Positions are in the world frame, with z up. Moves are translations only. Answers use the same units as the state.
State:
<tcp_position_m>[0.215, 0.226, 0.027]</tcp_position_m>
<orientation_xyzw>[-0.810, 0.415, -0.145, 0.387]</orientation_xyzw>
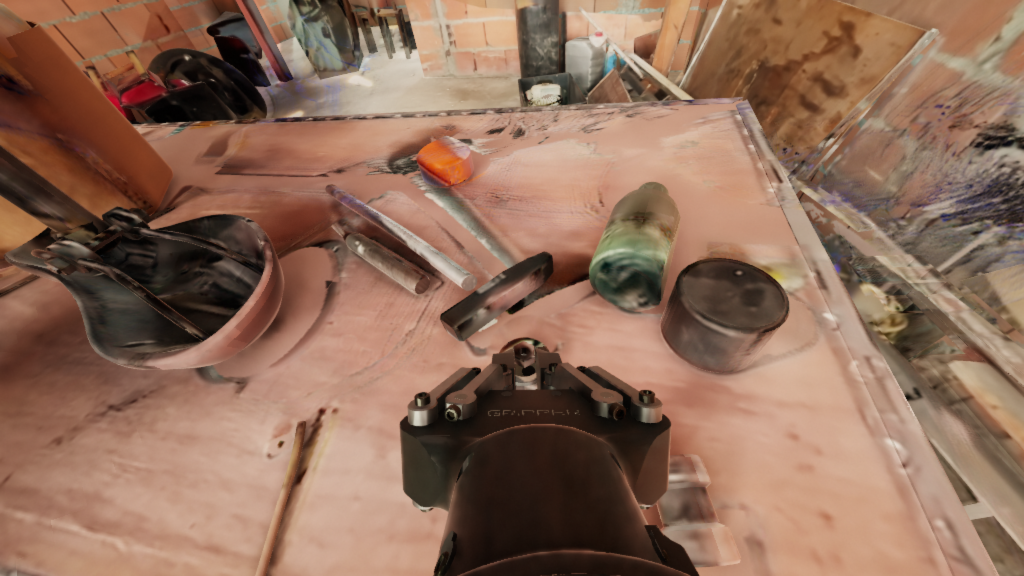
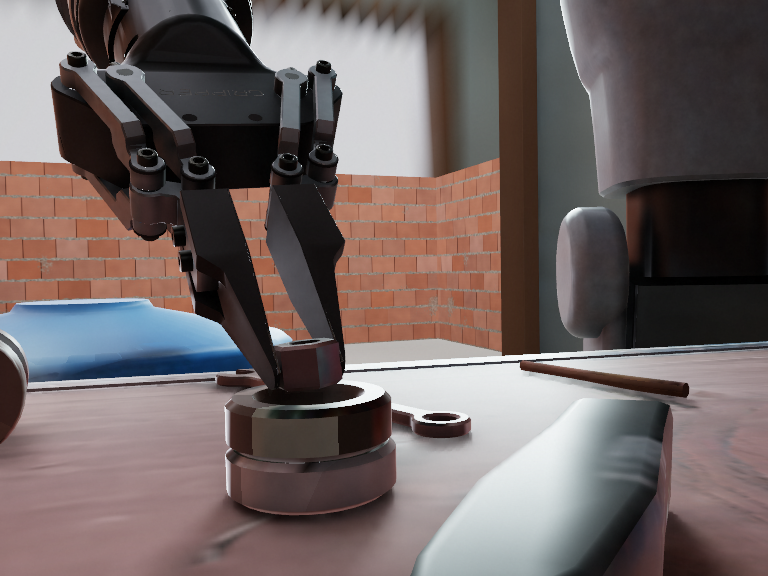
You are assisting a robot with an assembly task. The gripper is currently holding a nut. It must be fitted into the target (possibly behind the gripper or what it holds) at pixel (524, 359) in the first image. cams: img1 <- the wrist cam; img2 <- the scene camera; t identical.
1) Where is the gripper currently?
[0.215, 0.226, 0.027]

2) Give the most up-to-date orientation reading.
[-0.810, 0.415, -0.145, 0.387]

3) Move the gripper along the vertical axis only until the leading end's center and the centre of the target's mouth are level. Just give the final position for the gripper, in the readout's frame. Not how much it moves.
[0.215, 0.226, 0.025]
